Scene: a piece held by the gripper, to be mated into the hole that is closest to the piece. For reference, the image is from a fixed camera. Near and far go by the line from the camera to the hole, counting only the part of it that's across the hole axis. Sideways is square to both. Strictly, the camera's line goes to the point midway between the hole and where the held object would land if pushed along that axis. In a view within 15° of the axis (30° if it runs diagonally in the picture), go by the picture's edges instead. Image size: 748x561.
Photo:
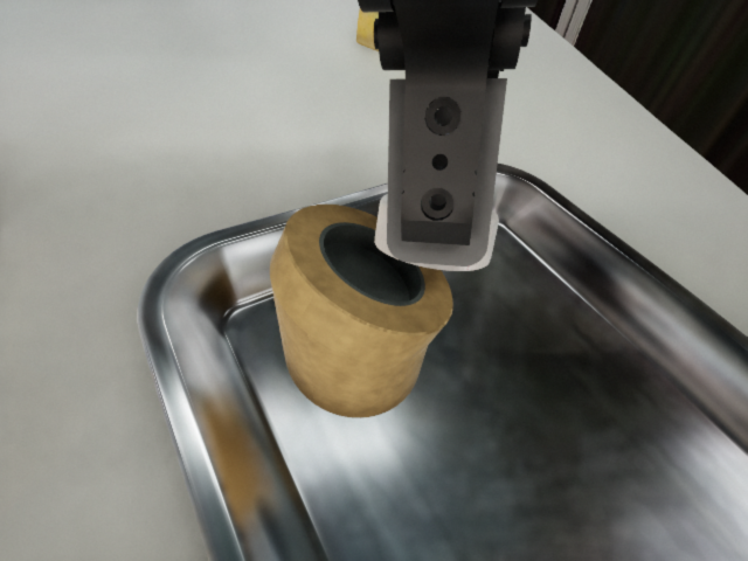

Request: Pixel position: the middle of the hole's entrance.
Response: (374, 261)
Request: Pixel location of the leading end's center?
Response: (432, 248)
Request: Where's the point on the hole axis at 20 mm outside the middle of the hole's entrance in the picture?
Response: (407, 209)
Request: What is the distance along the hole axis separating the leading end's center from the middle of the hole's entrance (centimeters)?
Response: 1.64 cm
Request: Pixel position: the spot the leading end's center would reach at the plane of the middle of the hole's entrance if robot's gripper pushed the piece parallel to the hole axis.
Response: (402, 289)
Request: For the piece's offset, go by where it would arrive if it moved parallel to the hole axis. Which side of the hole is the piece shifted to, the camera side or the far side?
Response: The camera side, 4.8 mm.
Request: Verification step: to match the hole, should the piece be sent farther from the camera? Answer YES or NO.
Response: YES
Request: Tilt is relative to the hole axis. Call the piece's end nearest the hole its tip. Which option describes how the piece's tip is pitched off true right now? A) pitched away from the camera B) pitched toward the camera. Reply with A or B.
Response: B
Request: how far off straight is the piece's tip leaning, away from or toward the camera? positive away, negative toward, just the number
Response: -7.9°
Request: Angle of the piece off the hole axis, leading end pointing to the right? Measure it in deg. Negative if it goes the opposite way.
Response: +23.5
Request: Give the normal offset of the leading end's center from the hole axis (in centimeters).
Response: 1.28 cm
